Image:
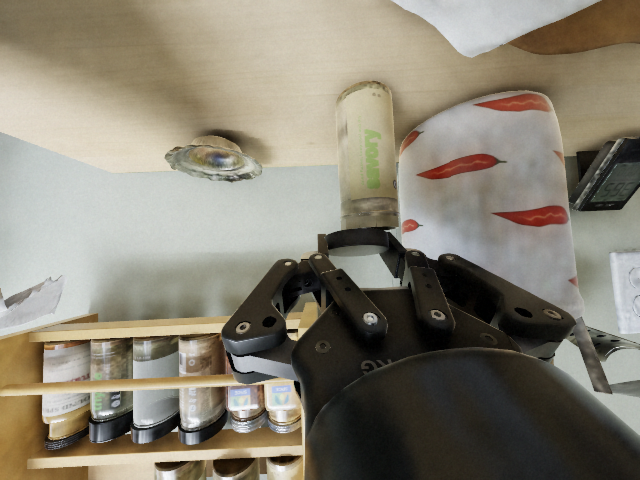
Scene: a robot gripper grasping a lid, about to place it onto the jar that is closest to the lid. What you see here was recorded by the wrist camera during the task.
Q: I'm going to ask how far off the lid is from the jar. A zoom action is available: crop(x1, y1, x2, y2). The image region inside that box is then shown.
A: crop(280, 150, 420, 290)
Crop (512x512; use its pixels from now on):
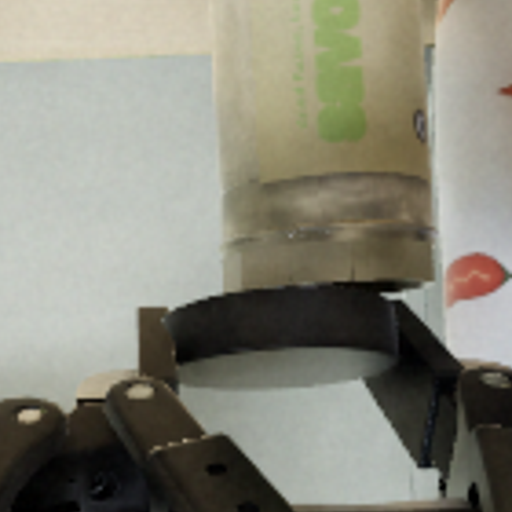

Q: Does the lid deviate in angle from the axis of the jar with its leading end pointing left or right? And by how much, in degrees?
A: Left, 2°

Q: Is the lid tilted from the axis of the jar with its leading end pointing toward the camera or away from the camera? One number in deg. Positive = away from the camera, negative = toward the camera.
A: +11

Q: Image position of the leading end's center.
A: (274, 319)

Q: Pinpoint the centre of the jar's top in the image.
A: (326, 291)

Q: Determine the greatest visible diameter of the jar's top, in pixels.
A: 210 px

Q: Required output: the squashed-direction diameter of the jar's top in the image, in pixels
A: 17 px

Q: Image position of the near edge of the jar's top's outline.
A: (330, 281)

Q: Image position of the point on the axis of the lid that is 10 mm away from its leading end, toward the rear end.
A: (277, 364)

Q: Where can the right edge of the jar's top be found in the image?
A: (434, 285)

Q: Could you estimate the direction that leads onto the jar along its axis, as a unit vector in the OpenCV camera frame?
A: [-0.04, -1.00, 0.05]

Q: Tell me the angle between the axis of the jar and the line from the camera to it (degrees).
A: 85°

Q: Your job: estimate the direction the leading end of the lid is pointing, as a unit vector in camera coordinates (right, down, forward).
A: [-0.03, -0.97, 0.24]

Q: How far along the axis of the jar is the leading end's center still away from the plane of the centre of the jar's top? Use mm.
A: 5.5 mm

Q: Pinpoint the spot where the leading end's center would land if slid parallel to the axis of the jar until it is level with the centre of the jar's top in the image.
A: (273, 294)

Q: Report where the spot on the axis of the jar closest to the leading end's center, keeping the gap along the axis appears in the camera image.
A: (327, 316)
